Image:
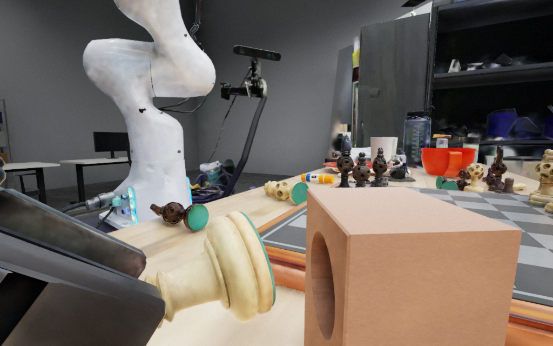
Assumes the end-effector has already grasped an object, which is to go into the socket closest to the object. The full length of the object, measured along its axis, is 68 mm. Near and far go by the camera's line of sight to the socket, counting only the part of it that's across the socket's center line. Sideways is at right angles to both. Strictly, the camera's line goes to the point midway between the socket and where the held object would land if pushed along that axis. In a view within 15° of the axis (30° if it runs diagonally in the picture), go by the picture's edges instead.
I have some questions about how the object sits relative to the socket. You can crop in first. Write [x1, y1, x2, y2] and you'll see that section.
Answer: [140, 106, 380, 346]
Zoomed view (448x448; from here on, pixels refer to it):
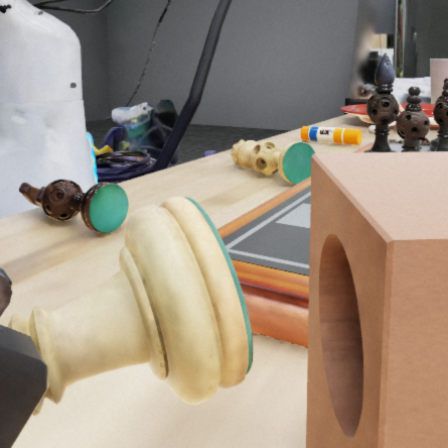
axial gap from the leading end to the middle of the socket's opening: 19.7 mm
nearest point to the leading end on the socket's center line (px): [213, 333]
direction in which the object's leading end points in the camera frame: [0.87, -0.23, 0.44]
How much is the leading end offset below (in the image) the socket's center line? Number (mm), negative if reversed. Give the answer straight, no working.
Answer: -7.3
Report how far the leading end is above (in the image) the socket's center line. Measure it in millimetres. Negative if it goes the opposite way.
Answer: 7.3
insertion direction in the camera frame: [1.00, -0.01, 0.07]
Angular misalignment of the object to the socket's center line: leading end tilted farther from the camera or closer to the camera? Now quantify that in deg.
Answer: farther, 17 deg
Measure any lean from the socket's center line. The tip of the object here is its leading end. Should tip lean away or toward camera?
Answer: toward
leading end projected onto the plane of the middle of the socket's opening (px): [337, 279]
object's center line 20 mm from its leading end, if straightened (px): [81, 287]
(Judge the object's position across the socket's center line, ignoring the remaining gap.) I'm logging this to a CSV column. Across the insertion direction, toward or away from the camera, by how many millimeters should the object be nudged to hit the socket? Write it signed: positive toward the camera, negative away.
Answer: -3.7
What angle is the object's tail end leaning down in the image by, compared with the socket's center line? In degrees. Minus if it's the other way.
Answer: 20
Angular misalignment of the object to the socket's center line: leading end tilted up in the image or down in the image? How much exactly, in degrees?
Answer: up, 20 deg
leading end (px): [213, 283]
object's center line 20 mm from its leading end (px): [81, 338]
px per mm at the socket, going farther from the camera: 1.4
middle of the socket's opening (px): [336, 328]
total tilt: 26 deg
